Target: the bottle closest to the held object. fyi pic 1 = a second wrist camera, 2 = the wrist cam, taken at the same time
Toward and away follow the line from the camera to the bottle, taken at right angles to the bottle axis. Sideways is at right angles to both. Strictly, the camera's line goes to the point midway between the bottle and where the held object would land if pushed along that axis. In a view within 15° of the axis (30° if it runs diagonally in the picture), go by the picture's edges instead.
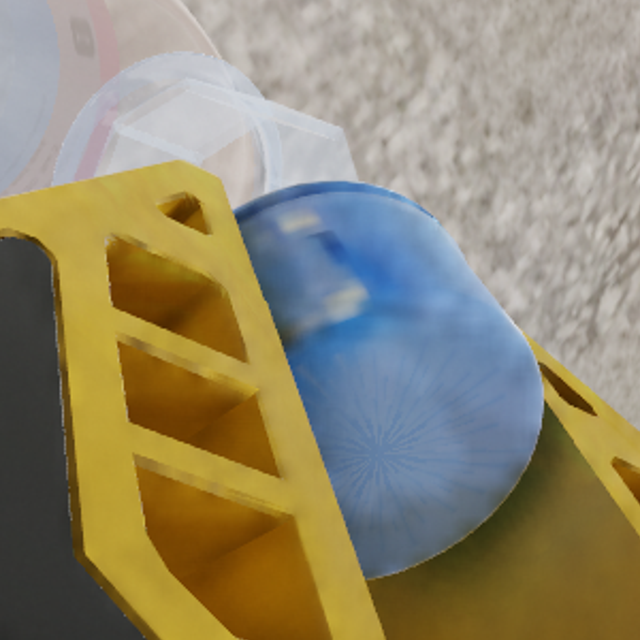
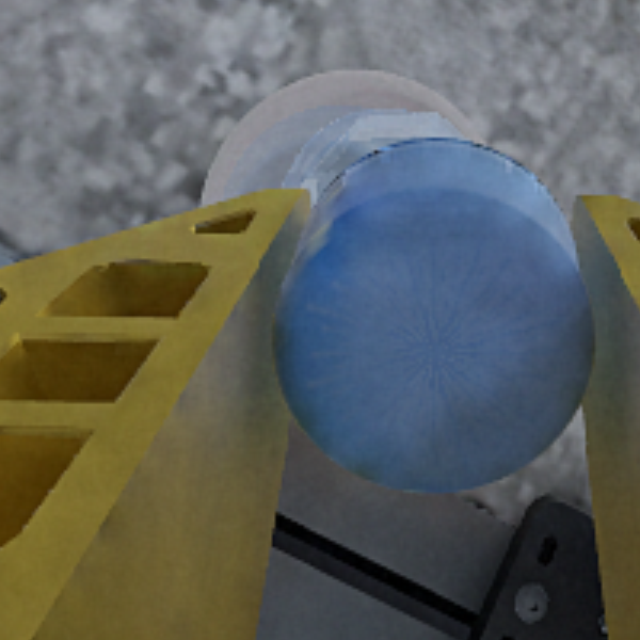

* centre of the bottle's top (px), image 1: [270, 230]
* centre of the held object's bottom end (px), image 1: [306, 321]
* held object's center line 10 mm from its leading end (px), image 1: [341, 386]
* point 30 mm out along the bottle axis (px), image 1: [502, 331]
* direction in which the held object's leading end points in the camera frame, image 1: [-0.19, -0.41, 0.89]
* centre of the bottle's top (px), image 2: [408, 211]
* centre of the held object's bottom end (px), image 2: [436, 269]
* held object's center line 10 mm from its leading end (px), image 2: [435, 308]
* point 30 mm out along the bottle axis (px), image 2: [466, 204]
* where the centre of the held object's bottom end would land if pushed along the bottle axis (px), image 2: [424, 266]
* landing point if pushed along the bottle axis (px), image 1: [258, 297]
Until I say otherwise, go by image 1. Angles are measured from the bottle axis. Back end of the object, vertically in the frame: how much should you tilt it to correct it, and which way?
21°, up
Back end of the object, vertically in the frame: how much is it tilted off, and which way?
21°, down
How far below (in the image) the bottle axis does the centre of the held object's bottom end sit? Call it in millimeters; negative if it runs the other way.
6.7
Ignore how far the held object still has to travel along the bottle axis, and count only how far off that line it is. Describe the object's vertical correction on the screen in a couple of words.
Move it up
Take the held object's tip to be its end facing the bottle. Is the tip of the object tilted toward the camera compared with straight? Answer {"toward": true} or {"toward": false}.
{"toward": false}
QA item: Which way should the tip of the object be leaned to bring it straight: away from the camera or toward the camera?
The tip should be leaned 12° toward the camera.
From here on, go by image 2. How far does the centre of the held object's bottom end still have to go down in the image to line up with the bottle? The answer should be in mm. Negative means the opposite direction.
-6.8
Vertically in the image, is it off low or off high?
Low
